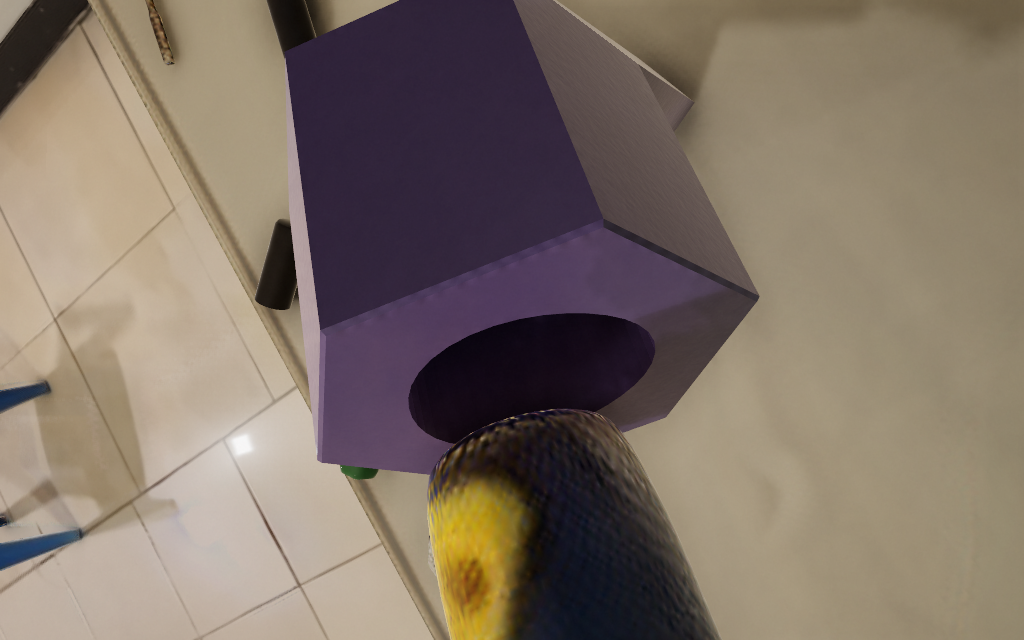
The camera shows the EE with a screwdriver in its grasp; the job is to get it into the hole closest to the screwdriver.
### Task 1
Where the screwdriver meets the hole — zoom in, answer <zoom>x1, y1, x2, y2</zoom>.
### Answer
<zoom>280, 190, 730, 640</zoom>
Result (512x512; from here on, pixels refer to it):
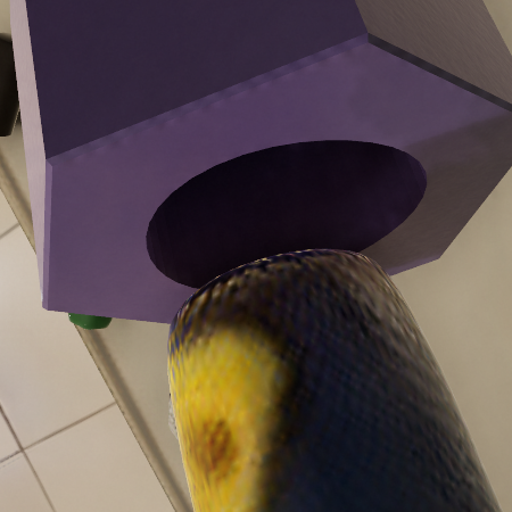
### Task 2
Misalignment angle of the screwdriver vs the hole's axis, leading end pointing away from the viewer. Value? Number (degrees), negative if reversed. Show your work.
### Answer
Leading end at [263, 278]
20 mm back along its center line: [320, 445]
If it were straight, that would be at [308, 445]
The difference has a component of 4.6 px away from the viewer
At about 2.18 px/mm, that's 4.6 / 2.18 = 2.1 mm
Its tail end leans asin(2.1 / 20) = 6° that way, so its leading end points toward the viewer
So: -6
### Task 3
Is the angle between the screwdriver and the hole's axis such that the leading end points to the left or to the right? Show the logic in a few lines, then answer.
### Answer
Leading end at [263, 278]
20 mm back along its center line: [320, 445]
If it were straight, that would be at [308, 445]
The difference has a component of 11.4 px to the right
At about 9.26 px/mm, that's 11.4 / 9.26 = 1.2 mm
Its tail end leans asin(1.2 / 20) = 3° that way, so its leading end points to the left
So: left
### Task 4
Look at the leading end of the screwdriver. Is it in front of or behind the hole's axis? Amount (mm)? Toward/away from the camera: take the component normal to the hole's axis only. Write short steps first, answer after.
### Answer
Leading end at [263, 278], hole at [285, 222]
Gap along the axis ≈ 2.7 mm
Pushed straight in, it lands at [257, 258]
Its miss has a component of 27.4 px away from the viewer
Scale that way ≈ 3.76 px/mm
Offset = 27.4 / 3.76 = 7.3 mm
So: behind, 7.3 mm
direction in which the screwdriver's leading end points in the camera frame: [-0.31, -0.84, 0.44]
